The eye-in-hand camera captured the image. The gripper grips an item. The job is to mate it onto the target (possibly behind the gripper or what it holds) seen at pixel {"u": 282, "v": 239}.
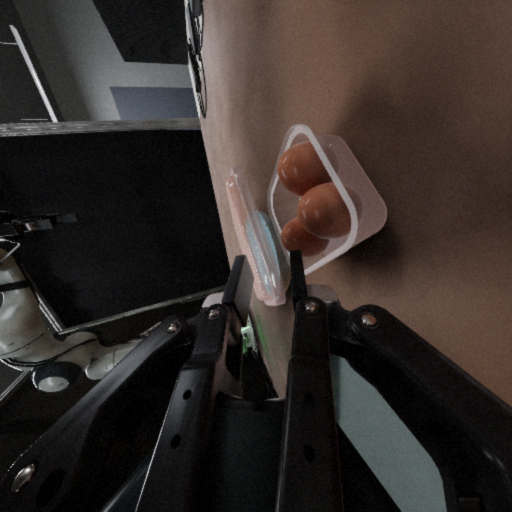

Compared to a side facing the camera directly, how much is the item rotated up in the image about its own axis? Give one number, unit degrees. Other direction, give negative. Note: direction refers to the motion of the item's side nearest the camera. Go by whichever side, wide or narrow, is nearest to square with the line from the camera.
18.4
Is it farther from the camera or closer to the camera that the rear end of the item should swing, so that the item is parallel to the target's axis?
Closer
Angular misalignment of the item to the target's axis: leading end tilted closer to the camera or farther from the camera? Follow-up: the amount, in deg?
7.6 degrees closer
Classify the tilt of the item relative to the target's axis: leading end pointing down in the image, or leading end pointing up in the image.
Up
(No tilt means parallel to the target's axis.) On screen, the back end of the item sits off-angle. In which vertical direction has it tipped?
Down
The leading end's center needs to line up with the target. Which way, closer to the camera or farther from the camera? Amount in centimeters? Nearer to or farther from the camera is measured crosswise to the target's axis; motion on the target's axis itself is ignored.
Hard to tell from this view: probably between 0.30 cm closer and 0.70 cm farther. A closer look or another angle would help.
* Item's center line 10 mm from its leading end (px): [246, 248]
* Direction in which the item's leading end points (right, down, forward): [0.95, -0.29, 0.11]
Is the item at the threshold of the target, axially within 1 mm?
No
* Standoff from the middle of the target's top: 2.61 cm
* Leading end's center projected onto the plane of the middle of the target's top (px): [284, 239]
